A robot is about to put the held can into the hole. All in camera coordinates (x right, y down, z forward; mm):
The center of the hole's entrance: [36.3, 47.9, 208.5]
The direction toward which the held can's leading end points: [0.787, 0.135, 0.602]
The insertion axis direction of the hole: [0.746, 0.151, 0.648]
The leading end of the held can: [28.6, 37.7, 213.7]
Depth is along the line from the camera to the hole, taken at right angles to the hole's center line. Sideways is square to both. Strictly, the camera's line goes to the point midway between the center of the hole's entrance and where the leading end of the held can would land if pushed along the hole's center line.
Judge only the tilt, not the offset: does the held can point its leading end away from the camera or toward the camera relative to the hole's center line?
toward
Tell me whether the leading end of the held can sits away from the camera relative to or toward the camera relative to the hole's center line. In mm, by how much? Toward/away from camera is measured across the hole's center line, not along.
8 mm away
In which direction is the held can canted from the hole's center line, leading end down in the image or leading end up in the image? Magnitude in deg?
0°
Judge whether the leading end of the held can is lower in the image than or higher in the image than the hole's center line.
higher
